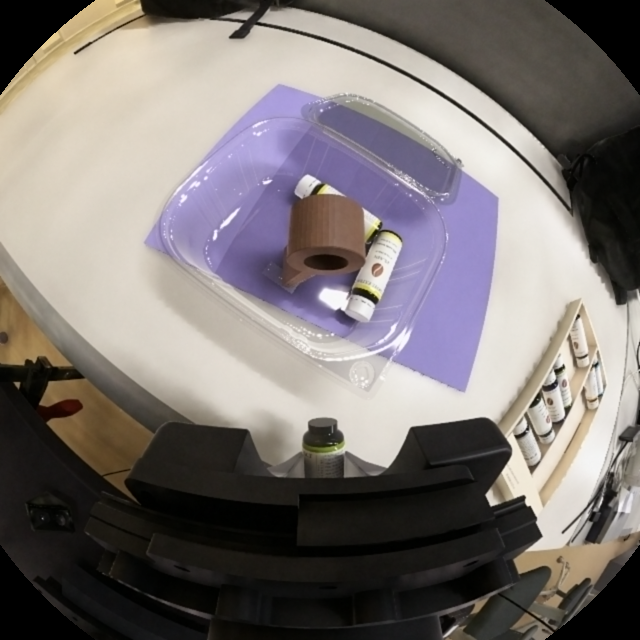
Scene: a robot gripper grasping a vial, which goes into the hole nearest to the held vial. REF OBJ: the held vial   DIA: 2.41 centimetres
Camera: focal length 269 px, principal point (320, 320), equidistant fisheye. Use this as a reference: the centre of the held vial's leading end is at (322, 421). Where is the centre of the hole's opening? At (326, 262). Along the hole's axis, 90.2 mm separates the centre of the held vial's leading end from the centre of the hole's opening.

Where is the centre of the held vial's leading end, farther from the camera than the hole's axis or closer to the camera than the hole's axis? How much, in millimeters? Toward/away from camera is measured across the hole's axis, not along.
0 mm
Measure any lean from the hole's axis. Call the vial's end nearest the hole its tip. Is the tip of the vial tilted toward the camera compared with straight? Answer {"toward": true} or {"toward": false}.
{"toward": true}
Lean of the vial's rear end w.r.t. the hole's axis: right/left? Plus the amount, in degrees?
Right, 3°
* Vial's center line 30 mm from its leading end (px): (324, 468)
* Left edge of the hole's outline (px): (303, 262)
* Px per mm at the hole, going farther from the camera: 0.6
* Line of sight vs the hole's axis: 69°
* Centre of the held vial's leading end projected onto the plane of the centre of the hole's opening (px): (326, 262)
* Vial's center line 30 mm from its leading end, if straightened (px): (321, 471)
